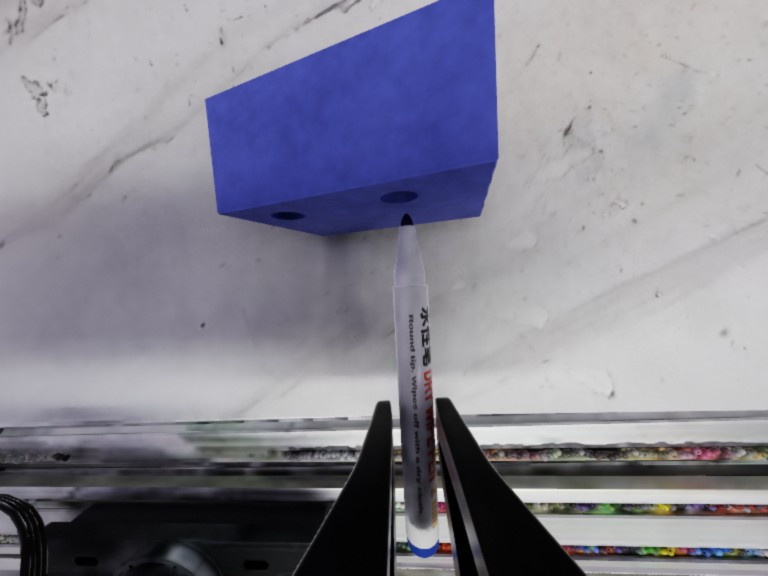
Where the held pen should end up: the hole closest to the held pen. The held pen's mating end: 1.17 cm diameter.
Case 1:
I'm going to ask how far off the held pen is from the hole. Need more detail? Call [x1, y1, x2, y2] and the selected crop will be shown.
[300, 170, 470, 340]
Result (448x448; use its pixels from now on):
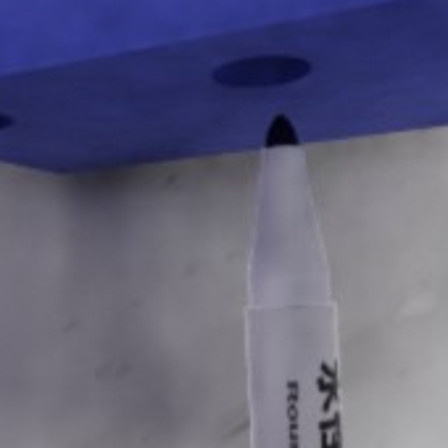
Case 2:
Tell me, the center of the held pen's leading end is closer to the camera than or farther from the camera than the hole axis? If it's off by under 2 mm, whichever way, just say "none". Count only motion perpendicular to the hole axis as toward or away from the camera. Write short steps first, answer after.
Leading end at (280, 113), hole at (261, 73)
Gap along the axis ≈ 3.2 mm
Pushed straight in, it lands at (278, 90)
Its miss has a component of 19.3 px farther from the camera
Scale that way ≈ 2.14 px/mm
Offset = 19.3 / 2.14 = 9.0 mm
Answer: farther
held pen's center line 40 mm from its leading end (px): (294, 395)
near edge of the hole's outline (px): (259, 56)
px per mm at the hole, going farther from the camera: 2.4
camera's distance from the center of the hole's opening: 8.5 cm
